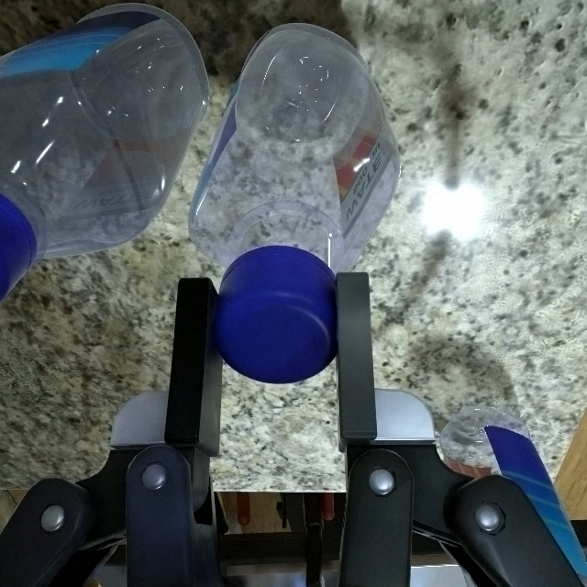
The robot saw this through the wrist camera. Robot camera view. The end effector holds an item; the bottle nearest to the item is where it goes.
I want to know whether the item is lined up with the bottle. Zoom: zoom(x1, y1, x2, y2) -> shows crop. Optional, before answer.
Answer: zoom(190, 200, 370, 380)
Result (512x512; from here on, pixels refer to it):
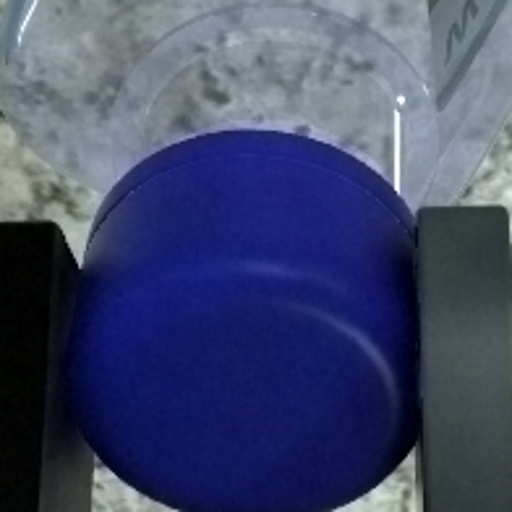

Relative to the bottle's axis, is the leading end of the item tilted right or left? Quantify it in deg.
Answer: 1 degree left

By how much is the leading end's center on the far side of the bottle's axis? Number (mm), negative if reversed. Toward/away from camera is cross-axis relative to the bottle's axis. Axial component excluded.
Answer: 2

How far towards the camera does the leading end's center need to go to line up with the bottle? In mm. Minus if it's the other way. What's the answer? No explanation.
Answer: 2

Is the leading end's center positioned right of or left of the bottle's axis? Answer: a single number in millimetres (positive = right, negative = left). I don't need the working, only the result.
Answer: -1

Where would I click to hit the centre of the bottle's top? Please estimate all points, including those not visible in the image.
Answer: [266, 240]

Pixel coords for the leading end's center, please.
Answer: [256, 272]

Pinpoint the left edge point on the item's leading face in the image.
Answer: [83, 256]

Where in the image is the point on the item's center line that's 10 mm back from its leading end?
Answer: [250, 345]

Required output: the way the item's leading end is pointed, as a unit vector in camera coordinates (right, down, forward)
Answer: [0.03, -0.62, 0.79]

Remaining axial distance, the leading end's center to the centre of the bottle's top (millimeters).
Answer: 2 mm

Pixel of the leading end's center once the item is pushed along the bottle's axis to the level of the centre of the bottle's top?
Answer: [258, 259]
